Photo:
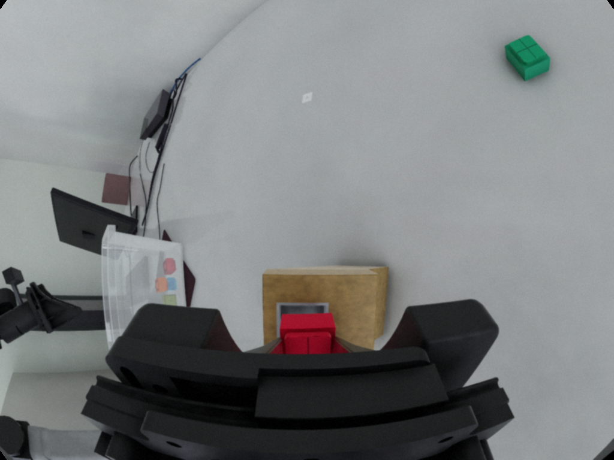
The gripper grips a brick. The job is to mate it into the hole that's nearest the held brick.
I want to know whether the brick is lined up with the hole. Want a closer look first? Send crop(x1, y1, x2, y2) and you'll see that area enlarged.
crop(260, 270, 360, 370)
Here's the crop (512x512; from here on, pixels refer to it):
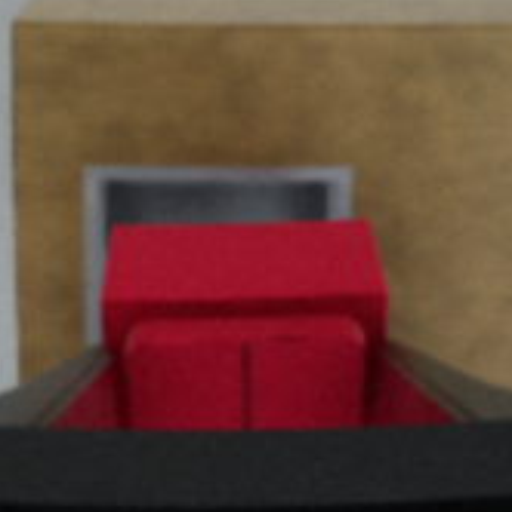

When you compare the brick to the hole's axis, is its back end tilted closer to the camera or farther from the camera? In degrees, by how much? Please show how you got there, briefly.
If it were straight, the brick would be seen about 22° from end-on
It's seen about 31° from end-on
Its back end leans 31 - 22 = 9° farther from the camera, so its leading end points closer to the camera
Answer: 9° farther

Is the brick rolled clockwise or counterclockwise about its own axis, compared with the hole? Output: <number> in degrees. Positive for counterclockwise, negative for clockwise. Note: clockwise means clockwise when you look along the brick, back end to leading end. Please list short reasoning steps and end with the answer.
Across its leading end, its midline runs from (117, 332) to (367, 326)
Matched to the hole, that would run from (117, 329) to (367, 329)
So it's rolled about 2° counterclockwise
Answer: 2

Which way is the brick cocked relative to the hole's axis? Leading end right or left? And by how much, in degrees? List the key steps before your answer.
Leading end at (242, 331)
20 mm back along its center line: (246, 417)
If it were straight, that would be at (247, 395)
The difference has a component of 1.8 px left
At about 8.81 px/mm, that's 1.8 / 8.81 = 0.2 mm
Its back end leans asin(0.2 / 20) = 1° that way, so its leading end points right
Answer: 1° right

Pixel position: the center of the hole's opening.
(217, 291)

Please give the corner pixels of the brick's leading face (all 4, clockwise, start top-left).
(111, 224), (369, 218), (364, 424), (124, 431)

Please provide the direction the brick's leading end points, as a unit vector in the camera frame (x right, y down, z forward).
[-0.02, -0.14, 0.99]

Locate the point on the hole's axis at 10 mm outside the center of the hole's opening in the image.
(217, 317)

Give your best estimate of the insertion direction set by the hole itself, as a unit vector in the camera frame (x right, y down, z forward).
[-0.03, 0.01, 1.00]

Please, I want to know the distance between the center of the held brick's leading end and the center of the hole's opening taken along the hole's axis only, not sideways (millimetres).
15.1

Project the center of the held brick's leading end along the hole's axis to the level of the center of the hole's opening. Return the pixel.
(239, 290)
